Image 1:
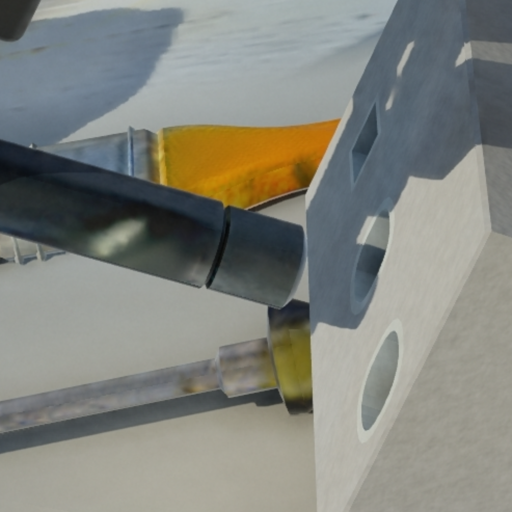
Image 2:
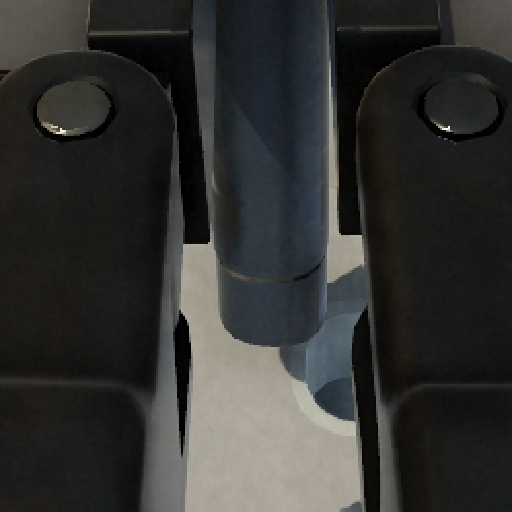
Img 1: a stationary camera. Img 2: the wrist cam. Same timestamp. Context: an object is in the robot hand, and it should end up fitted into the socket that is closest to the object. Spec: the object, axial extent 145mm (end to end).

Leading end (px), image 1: (297, 269)
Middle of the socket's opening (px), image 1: (371, 255)
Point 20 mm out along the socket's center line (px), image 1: (233, 211)
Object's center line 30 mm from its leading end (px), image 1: (81, 209)
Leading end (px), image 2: (272, 305)
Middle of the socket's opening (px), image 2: (366, 366)
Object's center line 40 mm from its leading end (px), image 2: (265, 28)
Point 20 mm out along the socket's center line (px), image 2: (369, 254)
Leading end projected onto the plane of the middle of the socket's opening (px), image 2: (274, 365)
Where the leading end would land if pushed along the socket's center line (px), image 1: (375, 294)
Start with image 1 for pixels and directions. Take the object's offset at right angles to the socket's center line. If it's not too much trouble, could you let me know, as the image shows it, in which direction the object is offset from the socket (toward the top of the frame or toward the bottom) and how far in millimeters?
Toward the bottom of the frame, 4.7 mm
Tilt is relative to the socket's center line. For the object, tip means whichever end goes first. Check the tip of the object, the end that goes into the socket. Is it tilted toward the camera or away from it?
Toward the camera
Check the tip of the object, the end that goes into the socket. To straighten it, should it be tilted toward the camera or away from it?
Away from it
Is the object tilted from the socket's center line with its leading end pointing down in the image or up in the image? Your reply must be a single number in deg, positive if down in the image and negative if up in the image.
-2
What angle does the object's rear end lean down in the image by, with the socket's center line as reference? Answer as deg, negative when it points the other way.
2
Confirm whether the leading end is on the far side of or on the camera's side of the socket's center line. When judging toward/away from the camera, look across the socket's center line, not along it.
Camera's side
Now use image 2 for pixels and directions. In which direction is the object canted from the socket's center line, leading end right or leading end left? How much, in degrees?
0°
